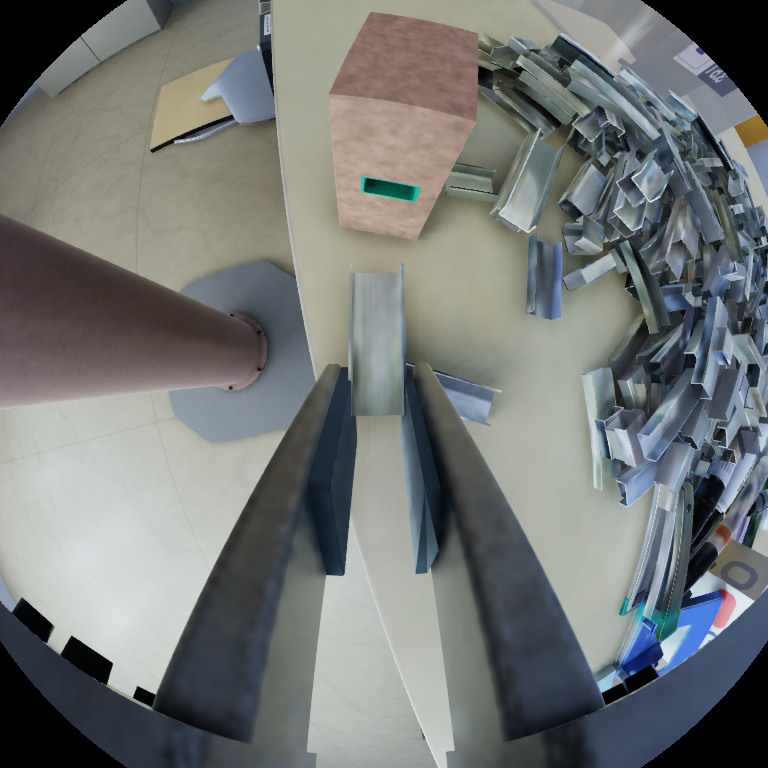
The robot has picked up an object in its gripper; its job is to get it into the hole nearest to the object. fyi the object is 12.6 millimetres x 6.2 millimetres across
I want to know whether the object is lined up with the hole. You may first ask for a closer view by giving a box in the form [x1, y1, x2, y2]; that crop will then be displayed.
[150, 110, 520, 480]
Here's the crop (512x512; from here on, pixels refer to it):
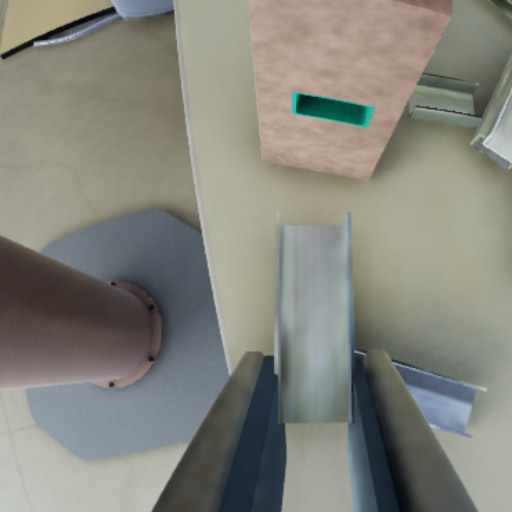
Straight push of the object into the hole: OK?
No. Swing the object's back end 10 degrees left and 7 degrees farther from the camera, pivoting on its leading end. Turn it 4 degrees clockwise, as seen from its back end. Move the object 0.7 mm left. Then guide it straight in.
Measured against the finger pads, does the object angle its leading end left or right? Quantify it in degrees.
0 degrees
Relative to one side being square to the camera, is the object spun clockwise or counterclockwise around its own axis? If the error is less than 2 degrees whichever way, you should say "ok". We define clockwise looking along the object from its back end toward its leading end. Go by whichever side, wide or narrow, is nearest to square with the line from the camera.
ok
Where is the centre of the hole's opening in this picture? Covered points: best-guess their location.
(331,109)
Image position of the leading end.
(313,219)
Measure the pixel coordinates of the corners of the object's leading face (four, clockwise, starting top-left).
(276,212), (351,212), (348,226), (279,227)
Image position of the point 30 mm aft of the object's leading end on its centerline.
(315,391)
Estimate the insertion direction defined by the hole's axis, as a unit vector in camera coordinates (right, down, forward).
[0.17, -0.99, -0.03]
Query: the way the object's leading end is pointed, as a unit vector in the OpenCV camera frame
[-0.01, -1.00, 0.08]
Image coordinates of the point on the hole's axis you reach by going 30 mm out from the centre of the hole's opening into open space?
(303,253)
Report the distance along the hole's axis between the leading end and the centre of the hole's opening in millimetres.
23.7 mm
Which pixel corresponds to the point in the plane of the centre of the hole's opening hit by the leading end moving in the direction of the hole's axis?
(335,109)
